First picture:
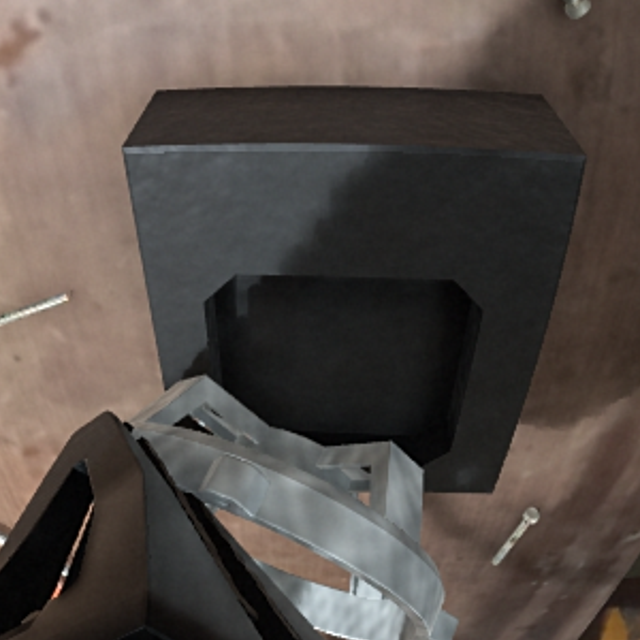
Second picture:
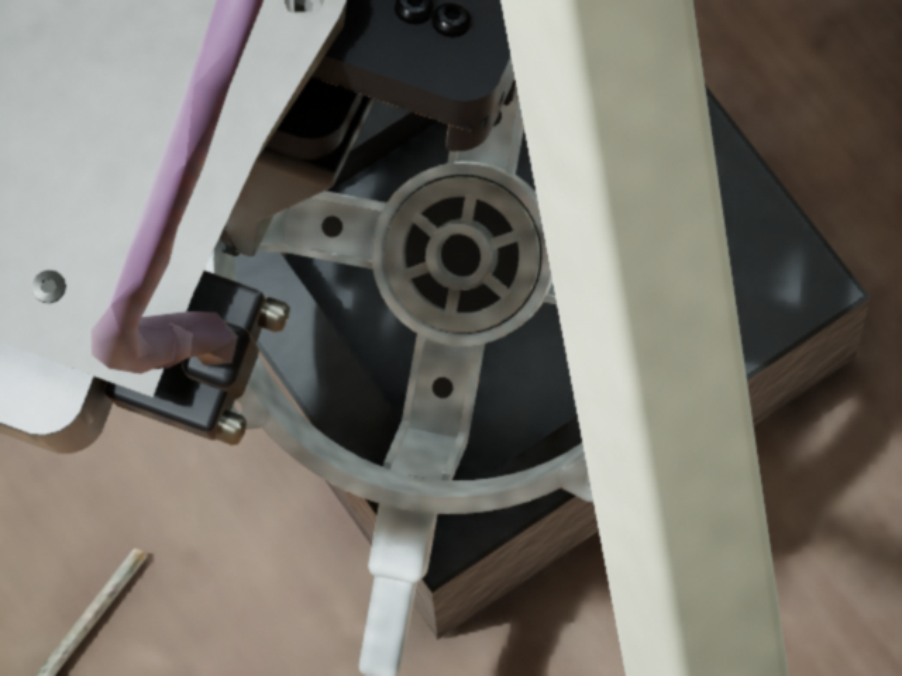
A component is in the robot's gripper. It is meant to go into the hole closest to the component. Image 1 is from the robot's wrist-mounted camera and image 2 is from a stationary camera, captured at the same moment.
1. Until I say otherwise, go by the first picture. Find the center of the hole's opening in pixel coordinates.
[339, 383]
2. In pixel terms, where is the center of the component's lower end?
[298, 463]
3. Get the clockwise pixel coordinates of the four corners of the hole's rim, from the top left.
[200, 273], [489, 281], [445, 469], [220, 459]
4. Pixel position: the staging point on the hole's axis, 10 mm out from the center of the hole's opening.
[339, 411]
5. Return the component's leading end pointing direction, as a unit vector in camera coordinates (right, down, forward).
[0.48, -0.77, 0.43]
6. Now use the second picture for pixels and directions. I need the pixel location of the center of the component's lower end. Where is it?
[468, 251]
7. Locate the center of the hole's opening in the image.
[502, 255]
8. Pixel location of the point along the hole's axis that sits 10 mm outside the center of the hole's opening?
[501, 237]
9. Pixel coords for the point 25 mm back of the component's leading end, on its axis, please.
[448, 261]
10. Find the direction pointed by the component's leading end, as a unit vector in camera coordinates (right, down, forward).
[0.15, -0.10, 0.98]
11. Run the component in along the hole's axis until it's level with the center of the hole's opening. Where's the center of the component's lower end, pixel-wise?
[471, 295]
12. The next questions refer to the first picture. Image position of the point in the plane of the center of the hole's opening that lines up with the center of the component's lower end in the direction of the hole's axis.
[304, 391]
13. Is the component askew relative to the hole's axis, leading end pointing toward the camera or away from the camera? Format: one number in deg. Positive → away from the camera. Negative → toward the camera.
-16
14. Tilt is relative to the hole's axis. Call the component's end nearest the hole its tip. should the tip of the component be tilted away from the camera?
yes
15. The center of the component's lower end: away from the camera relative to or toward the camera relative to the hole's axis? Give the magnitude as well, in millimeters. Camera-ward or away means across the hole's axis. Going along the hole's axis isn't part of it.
away, 3 mm
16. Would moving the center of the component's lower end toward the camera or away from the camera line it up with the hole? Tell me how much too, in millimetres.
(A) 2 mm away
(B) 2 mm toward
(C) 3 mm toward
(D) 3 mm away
C
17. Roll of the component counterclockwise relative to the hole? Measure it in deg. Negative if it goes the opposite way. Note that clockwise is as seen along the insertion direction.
-2
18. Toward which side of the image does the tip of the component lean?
Right
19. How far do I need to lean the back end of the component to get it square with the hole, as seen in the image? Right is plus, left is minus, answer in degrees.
19°
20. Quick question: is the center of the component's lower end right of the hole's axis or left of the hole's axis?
left
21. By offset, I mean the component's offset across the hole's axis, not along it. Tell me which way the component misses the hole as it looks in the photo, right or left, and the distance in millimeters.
Left, 9 millimeters
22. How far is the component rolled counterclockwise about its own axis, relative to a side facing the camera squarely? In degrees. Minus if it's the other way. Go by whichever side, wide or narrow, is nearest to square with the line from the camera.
11
